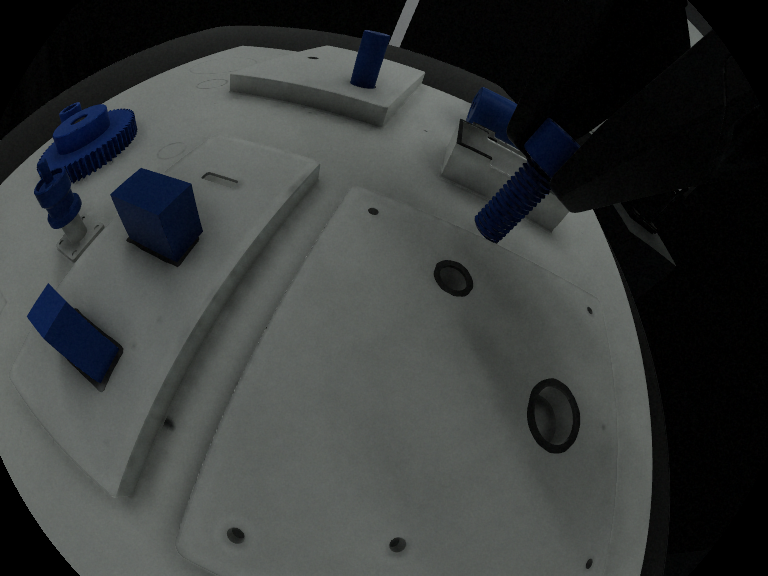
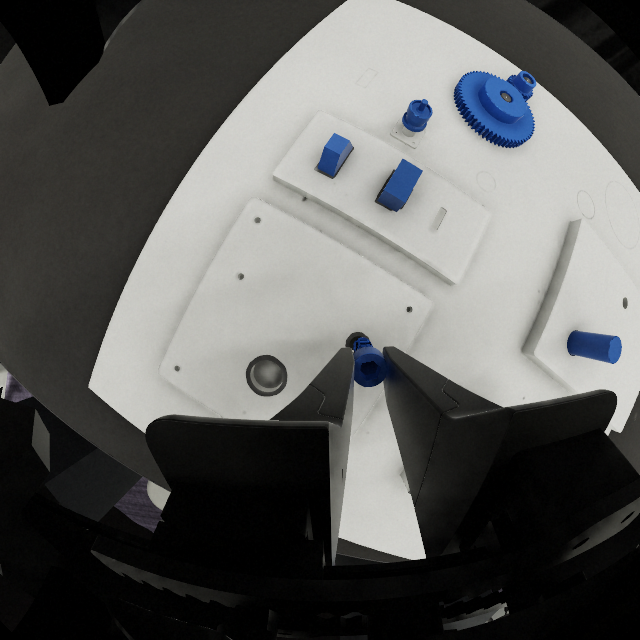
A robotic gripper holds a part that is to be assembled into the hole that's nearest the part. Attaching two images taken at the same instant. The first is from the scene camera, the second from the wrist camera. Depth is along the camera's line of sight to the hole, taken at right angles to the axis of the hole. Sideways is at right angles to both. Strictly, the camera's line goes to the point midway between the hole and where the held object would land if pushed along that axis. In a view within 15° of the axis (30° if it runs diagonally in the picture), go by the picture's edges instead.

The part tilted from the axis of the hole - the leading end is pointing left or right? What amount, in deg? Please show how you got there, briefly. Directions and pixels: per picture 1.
Leading end at (486, 229)
20 mm back along its center line: (545, 168)
If it were straight, that would be at (533, 161)
The difference has a component of 14.3 px right
At about 5.08 px/mm, that's 14.3 / 5.08 = 2.8 mm
Its rear end leans asin(2.8 / 20) = 8° that way, so its leading end points left
Answer: Left, 8°
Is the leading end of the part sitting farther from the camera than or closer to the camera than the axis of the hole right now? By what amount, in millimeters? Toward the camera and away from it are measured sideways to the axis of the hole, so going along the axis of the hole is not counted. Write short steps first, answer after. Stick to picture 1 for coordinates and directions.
Leading end at (486, 229), hole at (454, 277)
Gap along the axis ≈ 21.1 mm
Pushed straight in, it lands at (448, 281)
Its miss has a component of 6.0 px closer to the camera
Scale that way ≈ 2.45 px/mm
Offset = 6.0 / 2.45 = 2.4 mm
Answer: Closer, 2.4 mm
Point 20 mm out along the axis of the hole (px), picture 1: (489, 229)
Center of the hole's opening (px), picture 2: (358, 344)
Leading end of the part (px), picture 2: (362, 345)
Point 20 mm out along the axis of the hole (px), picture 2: (364, 350)
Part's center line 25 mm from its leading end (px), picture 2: (368, 367)
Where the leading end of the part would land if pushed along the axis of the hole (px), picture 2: (356, 340)
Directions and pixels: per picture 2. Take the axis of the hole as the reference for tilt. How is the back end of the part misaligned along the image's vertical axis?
Tilted down
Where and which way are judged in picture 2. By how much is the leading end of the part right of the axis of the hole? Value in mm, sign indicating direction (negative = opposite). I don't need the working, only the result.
-1.0
